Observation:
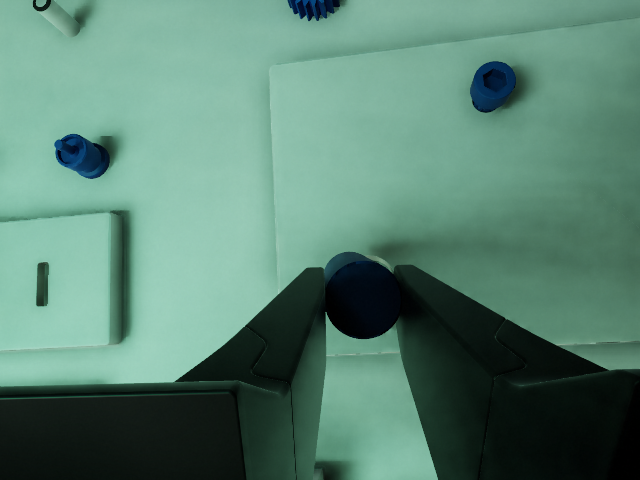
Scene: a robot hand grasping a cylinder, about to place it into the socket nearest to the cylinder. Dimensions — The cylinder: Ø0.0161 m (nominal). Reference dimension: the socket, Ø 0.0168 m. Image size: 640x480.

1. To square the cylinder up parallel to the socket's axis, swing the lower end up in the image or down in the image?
down
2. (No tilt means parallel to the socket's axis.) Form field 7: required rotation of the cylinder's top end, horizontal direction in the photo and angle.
Left, 8°
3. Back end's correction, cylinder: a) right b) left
b
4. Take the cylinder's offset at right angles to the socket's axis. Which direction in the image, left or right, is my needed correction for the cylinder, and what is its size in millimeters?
Right, 5.4 mm
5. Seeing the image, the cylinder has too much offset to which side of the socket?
The left
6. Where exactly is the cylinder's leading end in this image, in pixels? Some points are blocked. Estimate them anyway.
[349, 278]
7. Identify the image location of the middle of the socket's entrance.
[369, 280]
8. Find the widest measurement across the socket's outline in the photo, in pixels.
51
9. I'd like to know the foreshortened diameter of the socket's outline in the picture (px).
50
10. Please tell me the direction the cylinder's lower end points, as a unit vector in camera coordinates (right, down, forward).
[0.00, -0.02, 1.00]
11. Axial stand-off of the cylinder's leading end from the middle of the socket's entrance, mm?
Hard to tell from nearly end-on: about 7 to 24 mm. A side view would help.
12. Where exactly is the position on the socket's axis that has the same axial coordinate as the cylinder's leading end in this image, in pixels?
[367, 277]
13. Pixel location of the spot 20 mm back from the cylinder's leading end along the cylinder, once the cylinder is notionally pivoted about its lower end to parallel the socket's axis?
[342, 272]
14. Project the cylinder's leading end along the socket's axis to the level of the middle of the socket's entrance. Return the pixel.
[353, 281]
